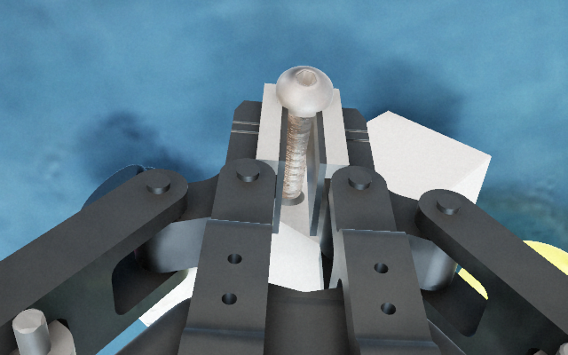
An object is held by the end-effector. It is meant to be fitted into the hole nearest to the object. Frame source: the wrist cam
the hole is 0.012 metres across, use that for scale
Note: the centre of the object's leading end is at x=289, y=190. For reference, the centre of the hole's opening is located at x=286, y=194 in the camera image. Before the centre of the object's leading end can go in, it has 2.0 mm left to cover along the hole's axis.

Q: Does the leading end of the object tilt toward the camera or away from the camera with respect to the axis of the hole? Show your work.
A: If it were straight, the object would be seen about 57° from end-on
It's seen about 31° from end-on
Its rear end leans 57 - 31 = 26° toward the camera, so its leading end points away from the camera
So: Away
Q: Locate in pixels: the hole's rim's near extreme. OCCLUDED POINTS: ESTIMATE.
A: x=284, y=205
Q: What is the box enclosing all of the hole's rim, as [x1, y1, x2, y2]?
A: [267, 184, 304, 205]
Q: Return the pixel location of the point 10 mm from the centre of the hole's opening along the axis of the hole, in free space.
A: x=290, y=168
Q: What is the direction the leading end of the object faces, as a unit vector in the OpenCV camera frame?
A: [-0.07, 0.53, 0.85]
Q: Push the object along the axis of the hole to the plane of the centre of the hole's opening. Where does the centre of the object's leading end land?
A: x=288, y=195
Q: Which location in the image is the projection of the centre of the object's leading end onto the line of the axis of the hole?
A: x=287, y=189
